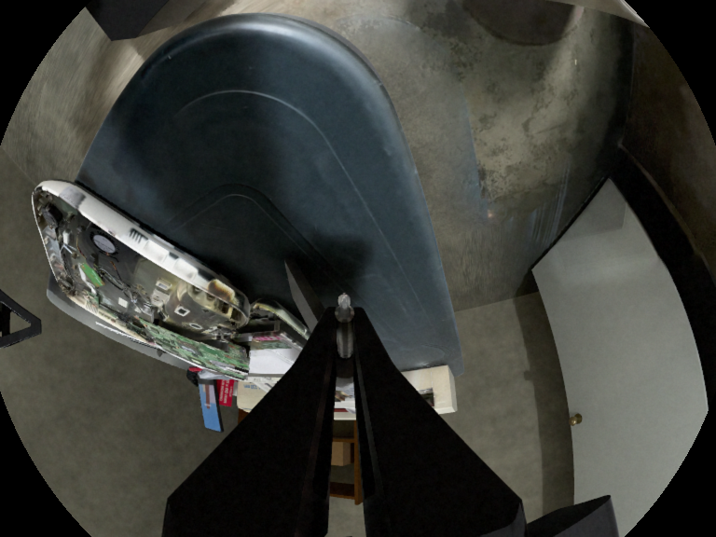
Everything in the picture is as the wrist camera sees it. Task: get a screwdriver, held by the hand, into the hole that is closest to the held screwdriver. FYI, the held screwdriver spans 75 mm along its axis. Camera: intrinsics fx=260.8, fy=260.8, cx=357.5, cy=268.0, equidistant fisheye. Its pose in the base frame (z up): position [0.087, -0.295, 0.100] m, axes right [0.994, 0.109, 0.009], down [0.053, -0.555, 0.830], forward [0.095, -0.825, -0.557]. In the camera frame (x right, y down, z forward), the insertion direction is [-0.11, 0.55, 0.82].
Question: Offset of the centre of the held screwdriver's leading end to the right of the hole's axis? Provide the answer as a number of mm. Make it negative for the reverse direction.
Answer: +0.7
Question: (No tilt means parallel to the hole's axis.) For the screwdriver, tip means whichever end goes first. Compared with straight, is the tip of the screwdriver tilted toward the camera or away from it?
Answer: The tip is tilted 5° away from the camera.
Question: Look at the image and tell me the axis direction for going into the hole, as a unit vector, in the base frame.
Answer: [0.00, -1.00, 0.00]
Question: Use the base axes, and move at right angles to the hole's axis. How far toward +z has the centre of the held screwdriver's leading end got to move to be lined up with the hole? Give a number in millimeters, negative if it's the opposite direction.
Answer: -0.3
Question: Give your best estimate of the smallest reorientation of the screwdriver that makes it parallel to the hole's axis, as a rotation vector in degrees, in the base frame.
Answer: [-4, 0, -4]
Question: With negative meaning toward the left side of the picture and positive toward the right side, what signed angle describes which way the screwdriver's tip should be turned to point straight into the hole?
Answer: -3°
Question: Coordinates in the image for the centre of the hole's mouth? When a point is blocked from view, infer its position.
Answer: (344, 351)
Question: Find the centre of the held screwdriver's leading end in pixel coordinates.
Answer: (345, 351)
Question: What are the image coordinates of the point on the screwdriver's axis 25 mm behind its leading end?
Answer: (345, 340)
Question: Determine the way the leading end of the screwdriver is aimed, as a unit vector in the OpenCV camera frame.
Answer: [-0.04, 0.50, 0.87]
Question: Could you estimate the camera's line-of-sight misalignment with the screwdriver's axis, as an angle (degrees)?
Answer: 11°
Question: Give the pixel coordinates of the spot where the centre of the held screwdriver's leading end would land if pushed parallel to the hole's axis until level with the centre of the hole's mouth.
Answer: (345, 351)
